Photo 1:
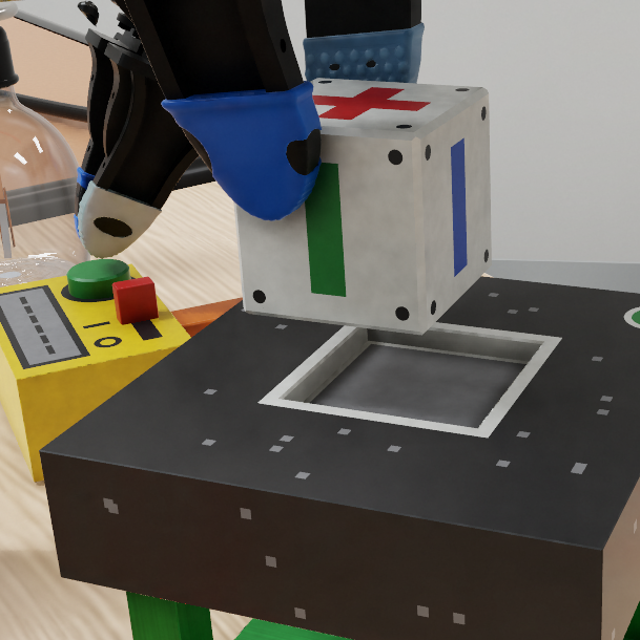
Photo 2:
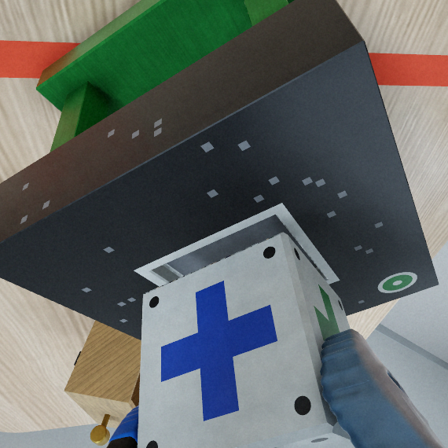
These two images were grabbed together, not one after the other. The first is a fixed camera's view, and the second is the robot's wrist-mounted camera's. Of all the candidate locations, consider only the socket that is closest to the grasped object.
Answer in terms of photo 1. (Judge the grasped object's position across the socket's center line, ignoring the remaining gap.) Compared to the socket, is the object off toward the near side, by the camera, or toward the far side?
Toward the far side, 11.7 mm.
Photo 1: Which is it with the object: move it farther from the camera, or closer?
Move it closer to the camera, 11.7 mm.
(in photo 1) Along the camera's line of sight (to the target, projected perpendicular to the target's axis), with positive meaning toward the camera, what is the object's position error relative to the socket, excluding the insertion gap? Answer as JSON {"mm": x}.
{"mm": -11.7}
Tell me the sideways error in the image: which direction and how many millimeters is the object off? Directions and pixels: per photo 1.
Left, 10.2 mm
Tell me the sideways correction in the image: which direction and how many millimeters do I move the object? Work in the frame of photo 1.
Right, 10.2 mm
